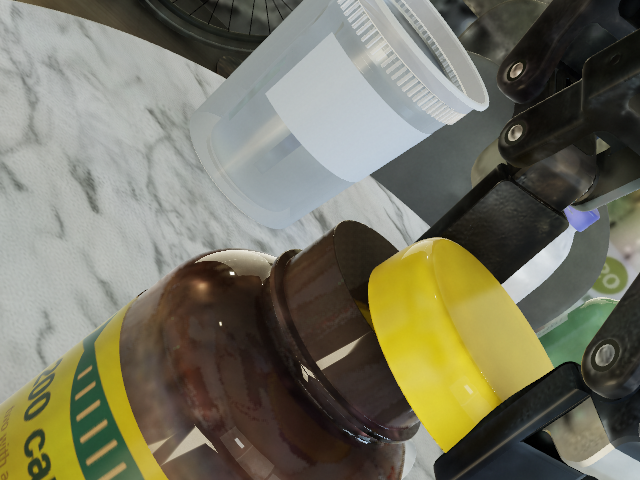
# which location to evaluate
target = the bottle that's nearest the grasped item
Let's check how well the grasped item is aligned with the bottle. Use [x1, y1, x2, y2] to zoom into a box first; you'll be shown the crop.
[210, 90, 600, 480]
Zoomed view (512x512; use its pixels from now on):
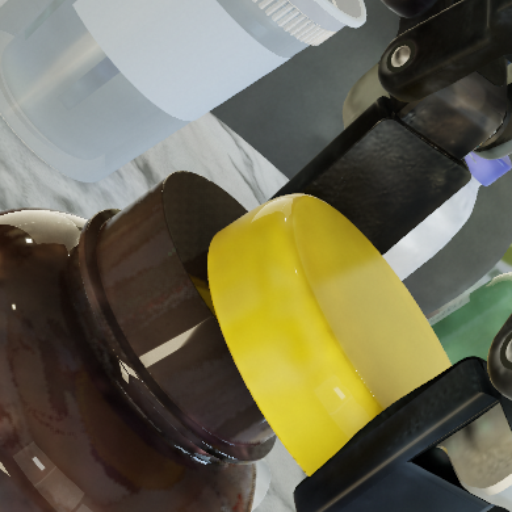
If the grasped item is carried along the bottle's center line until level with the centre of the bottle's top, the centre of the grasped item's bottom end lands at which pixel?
(284, 394)
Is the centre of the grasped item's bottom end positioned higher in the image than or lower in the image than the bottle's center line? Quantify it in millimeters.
18.8 mm lower
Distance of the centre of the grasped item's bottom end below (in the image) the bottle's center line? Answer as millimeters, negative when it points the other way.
18.8
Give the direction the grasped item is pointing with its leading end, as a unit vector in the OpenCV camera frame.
[-0.77, 0.53, 0.36]
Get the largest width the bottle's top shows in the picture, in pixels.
278
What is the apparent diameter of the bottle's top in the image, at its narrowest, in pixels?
94
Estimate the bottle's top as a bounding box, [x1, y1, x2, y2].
[161, 168, 337, 400]
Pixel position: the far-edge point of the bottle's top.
(291, 261)
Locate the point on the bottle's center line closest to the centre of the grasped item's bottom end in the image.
(279, 264)
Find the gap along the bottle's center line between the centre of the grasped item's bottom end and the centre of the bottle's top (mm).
5.9
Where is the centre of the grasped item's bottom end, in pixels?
(312, 376)
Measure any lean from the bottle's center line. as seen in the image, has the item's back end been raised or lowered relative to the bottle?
it's been lowered.
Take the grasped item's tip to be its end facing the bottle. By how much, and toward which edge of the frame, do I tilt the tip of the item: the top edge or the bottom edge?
2° toward the bottom edge
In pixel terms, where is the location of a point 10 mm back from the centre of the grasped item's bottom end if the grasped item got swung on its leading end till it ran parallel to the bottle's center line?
(361, 344)
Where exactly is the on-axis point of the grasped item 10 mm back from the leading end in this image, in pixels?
(363, 346)
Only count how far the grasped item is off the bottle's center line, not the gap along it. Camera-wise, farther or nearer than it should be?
Nearer
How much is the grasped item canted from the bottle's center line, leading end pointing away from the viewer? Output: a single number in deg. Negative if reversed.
-1
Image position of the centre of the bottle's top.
(253, 282)
